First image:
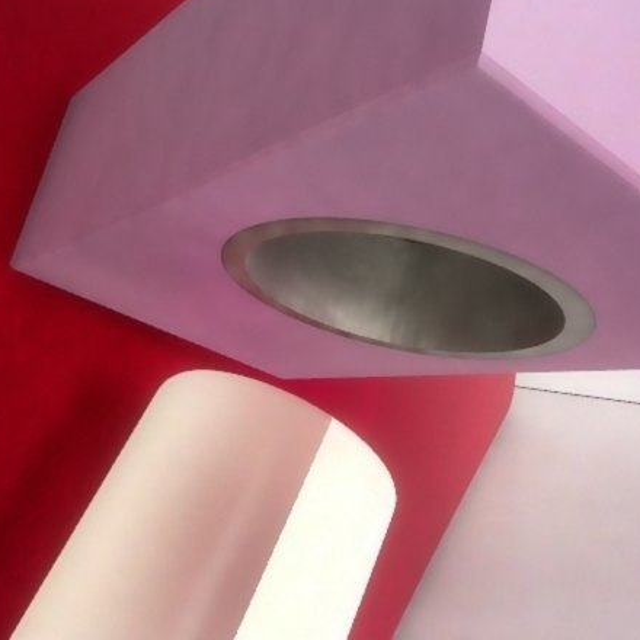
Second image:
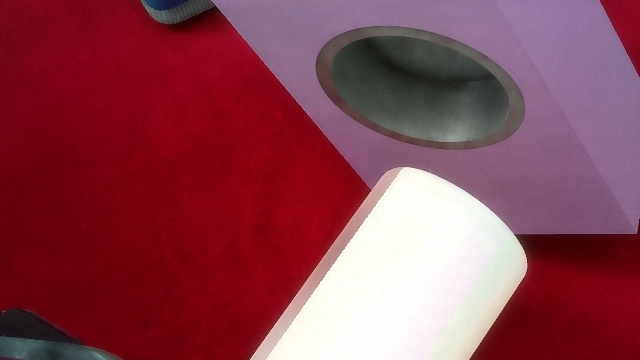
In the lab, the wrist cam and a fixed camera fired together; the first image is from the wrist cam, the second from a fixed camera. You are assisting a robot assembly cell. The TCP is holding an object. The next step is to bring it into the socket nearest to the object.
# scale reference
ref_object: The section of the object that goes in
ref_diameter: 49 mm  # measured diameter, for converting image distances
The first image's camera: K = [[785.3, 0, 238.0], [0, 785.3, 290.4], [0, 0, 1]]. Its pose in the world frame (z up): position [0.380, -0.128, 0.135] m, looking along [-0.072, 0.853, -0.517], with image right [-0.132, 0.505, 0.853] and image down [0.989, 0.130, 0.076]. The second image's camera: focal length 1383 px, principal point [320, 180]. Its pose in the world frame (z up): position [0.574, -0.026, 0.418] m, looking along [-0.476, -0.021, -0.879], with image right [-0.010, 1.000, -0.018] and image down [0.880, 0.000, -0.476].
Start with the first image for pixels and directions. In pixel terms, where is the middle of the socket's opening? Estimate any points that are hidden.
[397, 300]
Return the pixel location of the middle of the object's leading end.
[275, 445]
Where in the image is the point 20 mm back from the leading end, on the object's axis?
[228, 542]
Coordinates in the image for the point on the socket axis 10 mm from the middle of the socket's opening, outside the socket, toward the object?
[384, 358]
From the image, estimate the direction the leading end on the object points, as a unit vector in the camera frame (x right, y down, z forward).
[0.43, -0.74, 0.51]
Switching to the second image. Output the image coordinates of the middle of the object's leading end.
[455, 221]
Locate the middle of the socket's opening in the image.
[419, 91]
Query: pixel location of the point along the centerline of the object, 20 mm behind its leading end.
[417, 276]
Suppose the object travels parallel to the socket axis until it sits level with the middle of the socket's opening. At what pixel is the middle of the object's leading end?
[474, 148]
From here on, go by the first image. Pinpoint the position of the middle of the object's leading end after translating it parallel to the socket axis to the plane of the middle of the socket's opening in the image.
[305, 323]
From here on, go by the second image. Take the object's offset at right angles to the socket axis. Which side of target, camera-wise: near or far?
Far.
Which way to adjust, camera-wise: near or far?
Near.
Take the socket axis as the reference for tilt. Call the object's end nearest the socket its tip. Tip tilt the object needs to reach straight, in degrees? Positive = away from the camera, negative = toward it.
+4°
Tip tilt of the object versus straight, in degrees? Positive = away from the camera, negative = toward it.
-4°
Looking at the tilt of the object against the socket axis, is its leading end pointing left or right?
Right
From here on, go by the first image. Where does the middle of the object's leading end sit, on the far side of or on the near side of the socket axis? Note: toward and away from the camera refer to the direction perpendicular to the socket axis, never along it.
Far side
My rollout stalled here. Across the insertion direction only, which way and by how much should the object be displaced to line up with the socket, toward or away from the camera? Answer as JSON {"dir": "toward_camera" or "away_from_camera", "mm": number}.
{"dir": "toward_camera", "mm": 26.0}
